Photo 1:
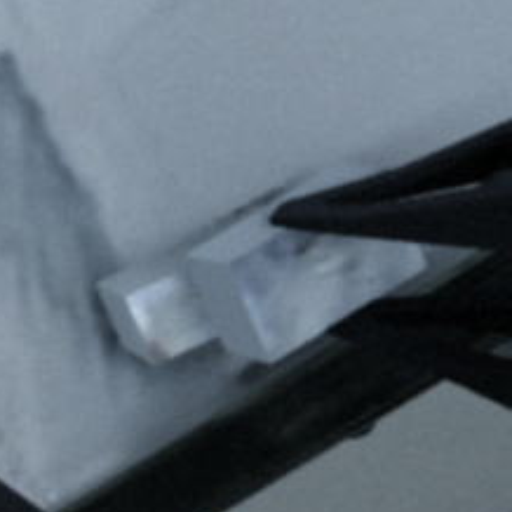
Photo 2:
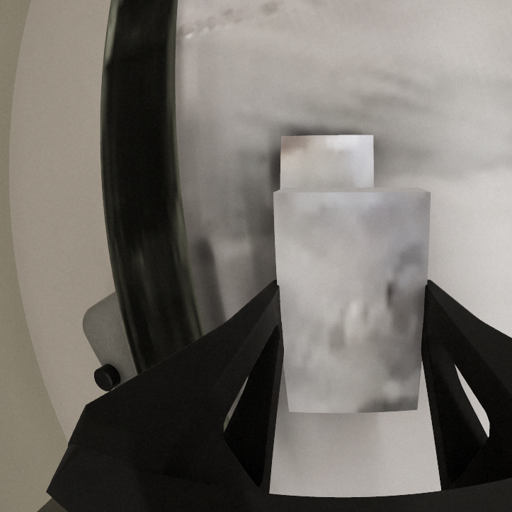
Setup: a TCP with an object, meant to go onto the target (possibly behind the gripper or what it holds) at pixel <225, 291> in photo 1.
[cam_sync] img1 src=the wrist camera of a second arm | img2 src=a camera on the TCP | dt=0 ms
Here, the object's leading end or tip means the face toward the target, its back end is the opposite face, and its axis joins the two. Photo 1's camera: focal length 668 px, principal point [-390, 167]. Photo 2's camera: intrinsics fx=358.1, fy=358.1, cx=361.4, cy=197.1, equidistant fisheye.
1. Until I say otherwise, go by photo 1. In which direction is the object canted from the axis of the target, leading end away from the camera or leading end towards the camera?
Towards
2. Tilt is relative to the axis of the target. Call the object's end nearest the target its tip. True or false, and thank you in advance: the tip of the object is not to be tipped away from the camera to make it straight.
False
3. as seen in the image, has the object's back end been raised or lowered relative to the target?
it's been raised.
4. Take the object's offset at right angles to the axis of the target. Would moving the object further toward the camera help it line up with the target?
Yes
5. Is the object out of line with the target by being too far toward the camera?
No
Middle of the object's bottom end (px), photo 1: [280, 256]
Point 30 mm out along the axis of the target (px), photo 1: [295, 316]
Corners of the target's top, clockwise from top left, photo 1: [123, 296], [299, 213], [328, 285], [154, 366]
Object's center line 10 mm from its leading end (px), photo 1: [308, 261]
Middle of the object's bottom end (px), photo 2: [351, 297]
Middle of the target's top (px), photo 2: [326, 239]
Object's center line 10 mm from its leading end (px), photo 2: [352, 308]
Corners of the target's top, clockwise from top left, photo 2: [280, 135], [374, 134], [375, 340], [282, 339]
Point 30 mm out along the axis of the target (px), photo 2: [319, 247]
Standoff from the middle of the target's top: 8 mm
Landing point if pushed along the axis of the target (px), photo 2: [351, 292]
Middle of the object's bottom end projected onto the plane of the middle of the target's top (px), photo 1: [262, 251]
